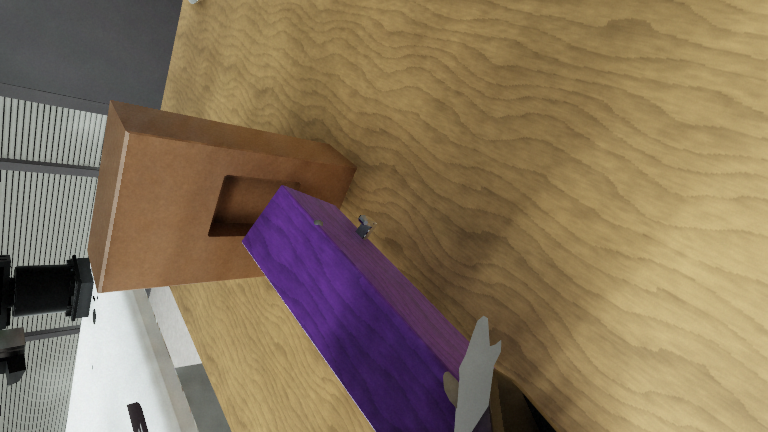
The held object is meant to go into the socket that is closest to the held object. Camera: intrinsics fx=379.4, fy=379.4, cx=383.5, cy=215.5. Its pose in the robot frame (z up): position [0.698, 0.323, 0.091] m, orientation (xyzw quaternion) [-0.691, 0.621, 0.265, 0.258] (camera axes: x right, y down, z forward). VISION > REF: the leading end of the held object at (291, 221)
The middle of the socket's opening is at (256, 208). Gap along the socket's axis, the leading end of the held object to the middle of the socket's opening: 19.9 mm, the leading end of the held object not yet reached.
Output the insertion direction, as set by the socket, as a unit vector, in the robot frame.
[0.45, 0.89, 0.00]
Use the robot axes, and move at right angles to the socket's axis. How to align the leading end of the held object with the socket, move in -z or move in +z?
+z
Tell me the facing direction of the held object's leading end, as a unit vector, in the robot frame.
[0.51, 0.86, 0.08]
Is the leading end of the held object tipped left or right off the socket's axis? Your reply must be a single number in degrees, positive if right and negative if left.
0
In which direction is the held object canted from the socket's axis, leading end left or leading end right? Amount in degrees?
0°
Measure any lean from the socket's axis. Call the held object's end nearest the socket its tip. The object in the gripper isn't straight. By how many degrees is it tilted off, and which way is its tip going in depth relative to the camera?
6°, tip toward the camera
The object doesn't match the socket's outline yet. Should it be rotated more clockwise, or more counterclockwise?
It should be rotated more counterclockwise.
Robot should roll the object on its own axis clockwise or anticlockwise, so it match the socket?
anticlockwise
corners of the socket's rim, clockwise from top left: (224, 174), (301, 182), (281, 235), (207, 236)
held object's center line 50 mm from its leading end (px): (363, 307)
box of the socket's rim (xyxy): [207, 174, 301, 236]
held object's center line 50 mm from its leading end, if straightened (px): (359, 302)
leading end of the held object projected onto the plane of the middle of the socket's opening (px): (270, 197)
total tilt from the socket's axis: 6°
